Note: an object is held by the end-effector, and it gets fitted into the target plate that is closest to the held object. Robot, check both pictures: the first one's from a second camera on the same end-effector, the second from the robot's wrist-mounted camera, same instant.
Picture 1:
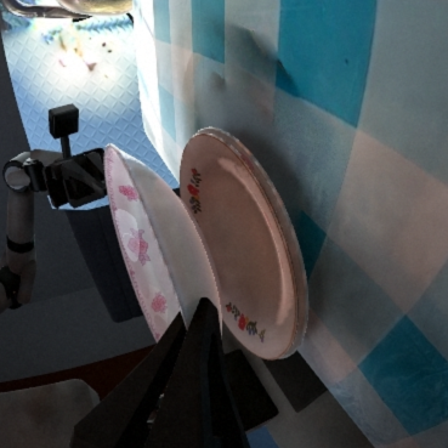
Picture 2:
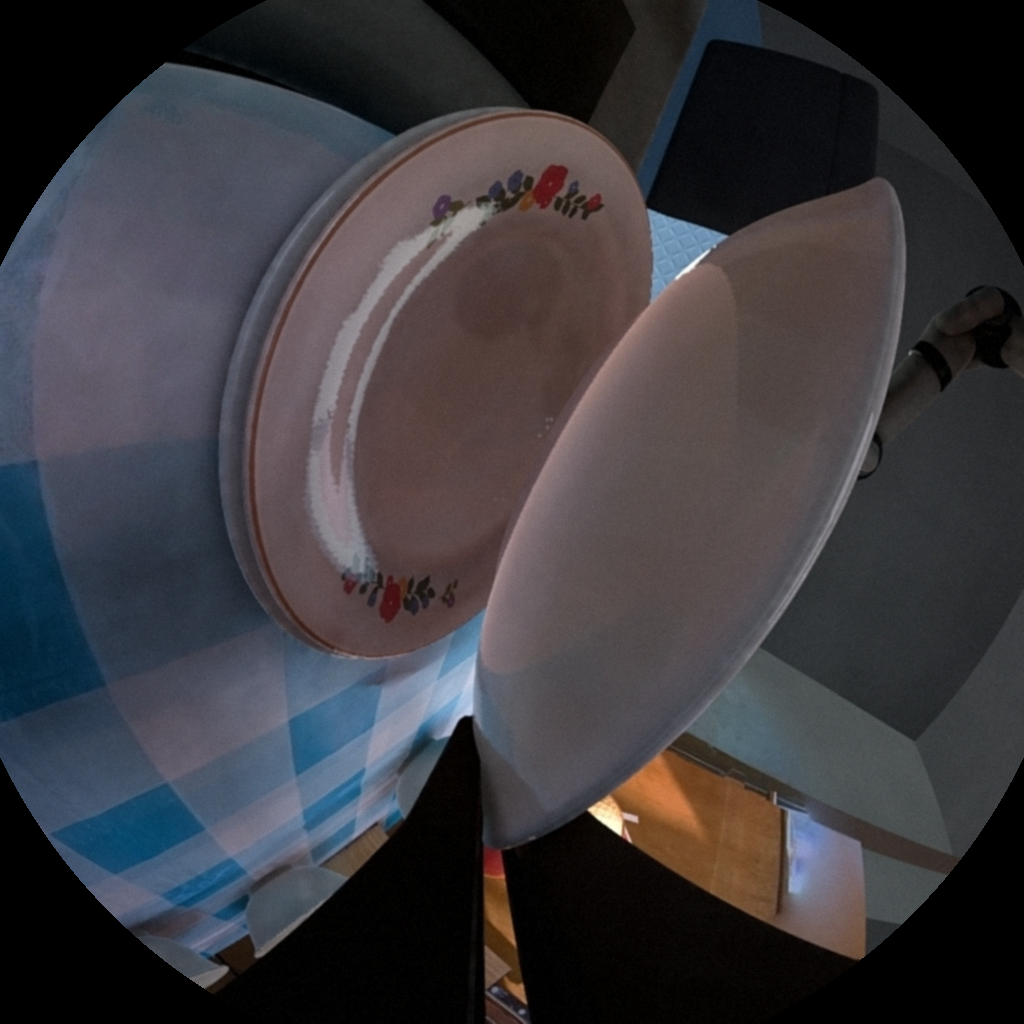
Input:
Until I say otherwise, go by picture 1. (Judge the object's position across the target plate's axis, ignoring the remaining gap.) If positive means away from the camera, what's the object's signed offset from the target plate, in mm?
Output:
+1 mm
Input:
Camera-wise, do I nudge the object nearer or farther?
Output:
nearer
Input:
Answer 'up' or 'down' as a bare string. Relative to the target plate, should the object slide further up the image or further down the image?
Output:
down
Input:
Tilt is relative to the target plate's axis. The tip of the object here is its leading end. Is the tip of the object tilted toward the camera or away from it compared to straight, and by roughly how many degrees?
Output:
Away from the camera, 4°
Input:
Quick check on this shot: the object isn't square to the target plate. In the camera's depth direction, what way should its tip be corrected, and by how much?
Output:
Toward the camera, 4°
